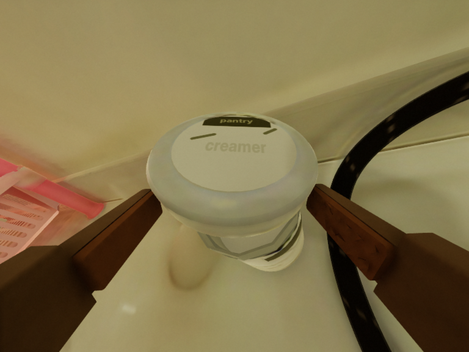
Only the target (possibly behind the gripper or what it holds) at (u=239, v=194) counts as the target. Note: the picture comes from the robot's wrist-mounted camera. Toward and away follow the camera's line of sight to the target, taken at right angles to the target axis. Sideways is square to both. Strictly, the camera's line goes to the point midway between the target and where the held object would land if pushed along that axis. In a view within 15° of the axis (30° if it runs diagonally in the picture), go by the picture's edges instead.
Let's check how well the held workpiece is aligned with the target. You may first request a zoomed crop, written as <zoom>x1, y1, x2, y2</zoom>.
<zoom>110, 60, 370, 320</zoom>
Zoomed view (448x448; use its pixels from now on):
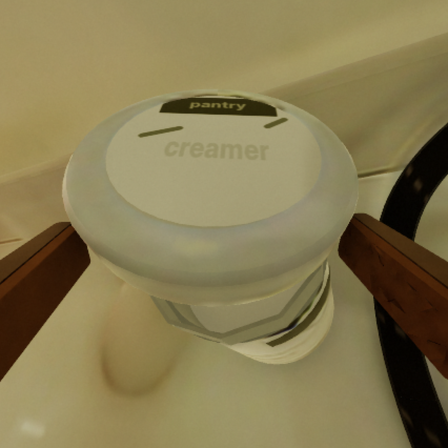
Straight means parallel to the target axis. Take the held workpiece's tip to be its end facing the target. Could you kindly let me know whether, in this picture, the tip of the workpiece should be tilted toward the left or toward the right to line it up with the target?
The tip should be tilted toward the right.
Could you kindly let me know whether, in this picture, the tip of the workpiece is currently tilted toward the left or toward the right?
The tip is tilted toward the left.
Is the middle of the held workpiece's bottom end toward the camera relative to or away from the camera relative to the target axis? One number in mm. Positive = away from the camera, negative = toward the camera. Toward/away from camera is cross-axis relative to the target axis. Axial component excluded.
+2.5
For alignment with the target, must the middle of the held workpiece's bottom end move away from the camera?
No
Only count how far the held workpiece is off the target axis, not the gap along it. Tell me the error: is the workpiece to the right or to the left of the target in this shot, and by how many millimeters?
To the right, 6.7 millimeters
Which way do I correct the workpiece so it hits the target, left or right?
left
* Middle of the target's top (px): (222, 232)
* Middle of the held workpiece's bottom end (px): (212, 182)
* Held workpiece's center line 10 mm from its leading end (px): (212, 161)
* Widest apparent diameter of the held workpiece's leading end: 256 px
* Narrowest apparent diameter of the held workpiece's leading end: 188 px
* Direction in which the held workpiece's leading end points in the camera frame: [0.01, 0.67, 0.75]
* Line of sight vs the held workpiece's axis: 46°
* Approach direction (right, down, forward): [0.36, 0.61, 0.70]
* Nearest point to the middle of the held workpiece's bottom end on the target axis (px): (199, 195)
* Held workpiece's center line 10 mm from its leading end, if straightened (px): (202, 163)
